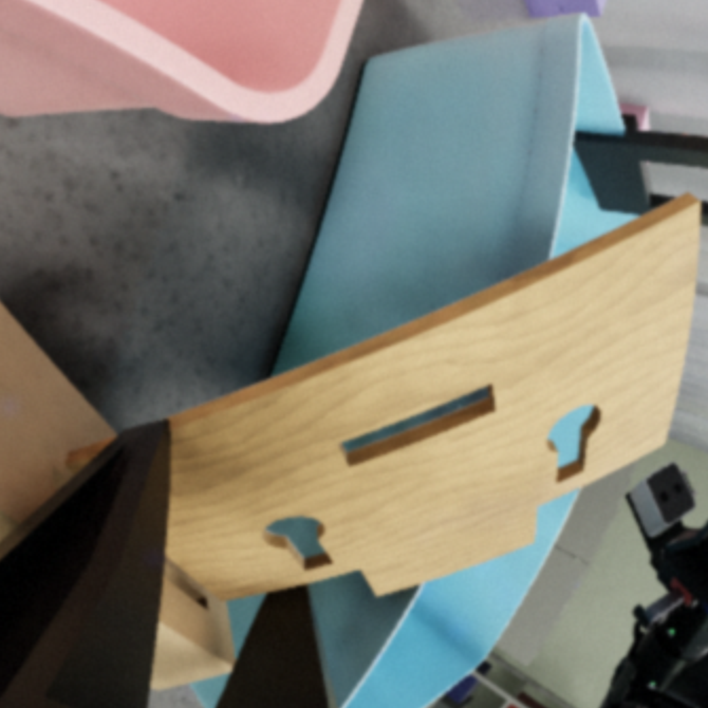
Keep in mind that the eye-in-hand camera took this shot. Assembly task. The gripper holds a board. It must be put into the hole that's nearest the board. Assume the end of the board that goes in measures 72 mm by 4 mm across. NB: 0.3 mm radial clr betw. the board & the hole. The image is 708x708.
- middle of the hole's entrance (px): (144, 553)
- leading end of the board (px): (157, 541)
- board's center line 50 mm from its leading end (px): (358, 485)
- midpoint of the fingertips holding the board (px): (226, 521)
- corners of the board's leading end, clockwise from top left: (68, 451), (221, 589), (220, 601), (64, 466)
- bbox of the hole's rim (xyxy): [51, 466, 208, 610]
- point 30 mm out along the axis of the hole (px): (257, 510)
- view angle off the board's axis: 61°
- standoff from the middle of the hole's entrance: 0.0039 m
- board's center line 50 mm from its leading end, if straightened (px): (350, 460)
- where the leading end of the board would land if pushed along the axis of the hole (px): (143, 546)
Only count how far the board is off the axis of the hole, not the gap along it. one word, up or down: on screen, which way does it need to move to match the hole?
down
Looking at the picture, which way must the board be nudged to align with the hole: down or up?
Down
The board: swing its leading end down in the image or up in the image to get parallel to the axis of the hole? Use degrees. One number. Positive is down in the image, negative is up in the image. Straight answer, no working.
7
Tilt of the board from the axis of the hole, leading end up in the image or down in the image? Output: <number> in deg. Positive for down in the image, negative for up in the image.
-7
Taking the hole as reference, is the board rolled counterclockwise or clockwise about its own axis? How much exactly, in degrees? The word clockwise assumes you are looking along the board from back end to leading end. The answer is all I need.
clockwise, 2°
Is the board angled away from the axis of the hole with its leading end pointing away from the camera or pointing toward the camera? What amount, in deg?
away, 7°
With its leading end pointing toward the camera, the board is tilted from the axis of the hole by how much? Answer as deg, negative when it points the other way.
-7
